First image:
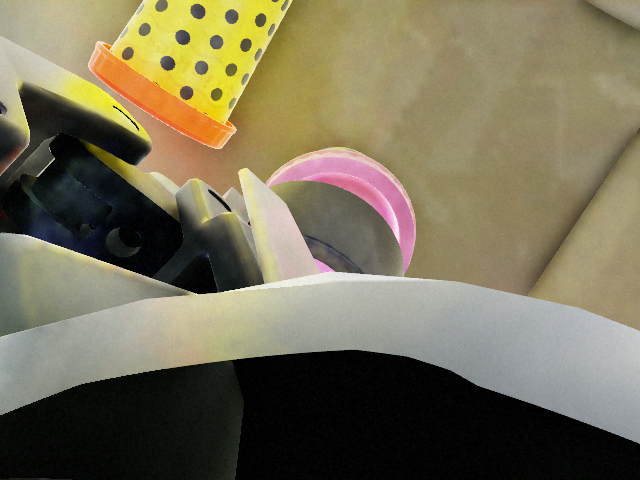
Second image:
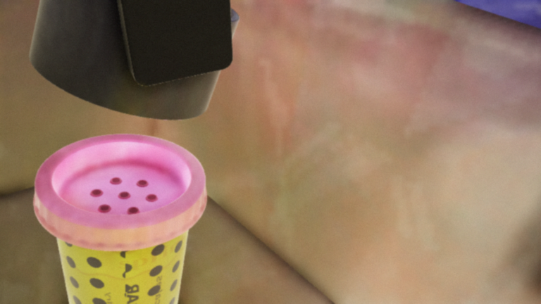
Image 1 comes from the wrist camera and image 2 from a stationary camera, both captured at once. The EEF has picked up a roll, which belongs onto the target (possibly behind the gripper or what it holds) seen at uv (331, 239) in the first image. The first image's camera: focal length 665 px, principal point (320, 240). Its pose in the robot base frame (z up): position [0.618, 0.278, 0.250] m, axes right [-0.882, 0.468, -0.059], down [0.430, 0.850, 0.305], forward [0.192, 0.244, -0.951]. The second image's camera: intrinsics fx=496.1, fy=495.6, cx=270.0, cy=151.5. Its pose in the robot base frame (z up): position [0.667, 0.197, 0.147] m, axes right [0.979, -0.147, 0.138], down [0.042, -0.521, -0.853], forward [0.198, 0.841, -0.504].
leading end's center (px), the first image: (313, 262)
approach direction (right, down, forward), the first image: [0.06, -0.30, 0.95]
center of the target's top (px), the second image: (124, 172)
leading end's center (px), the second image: (124, 79)
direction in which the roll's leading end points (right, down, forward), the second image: [-0.37, 0.85, 0.37]
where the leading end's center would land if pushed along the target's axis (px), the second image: (125, 182)
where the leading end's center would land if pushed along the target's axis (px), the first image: (321, 225)
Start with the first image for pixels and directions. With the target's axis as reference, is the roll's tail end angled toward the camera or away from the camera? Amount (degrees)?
away, 12°
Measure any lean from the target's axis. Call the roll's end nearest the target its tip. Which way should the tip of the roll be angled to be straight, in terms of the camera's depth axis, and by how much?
Away from the camera, 12°
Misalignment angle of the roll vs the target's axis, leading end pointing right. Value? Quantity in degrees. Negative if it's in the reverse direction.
9
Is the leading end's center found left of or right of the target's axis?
left
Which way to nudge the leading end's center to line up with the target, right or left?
right
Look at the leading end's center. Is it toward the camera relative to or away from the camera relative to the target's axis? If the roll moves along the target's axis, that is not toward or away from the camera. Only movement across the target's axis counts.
toward
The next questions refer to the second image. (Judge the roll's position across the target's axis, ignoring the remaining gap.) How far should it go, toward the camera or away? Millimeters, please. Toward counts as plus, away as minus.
-5.4 mm
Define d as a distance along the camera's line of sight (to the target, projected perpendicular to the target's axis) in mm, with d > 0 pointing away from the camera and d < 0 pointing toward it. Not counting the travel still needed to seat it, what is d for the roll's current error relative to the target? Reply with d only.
-5.4
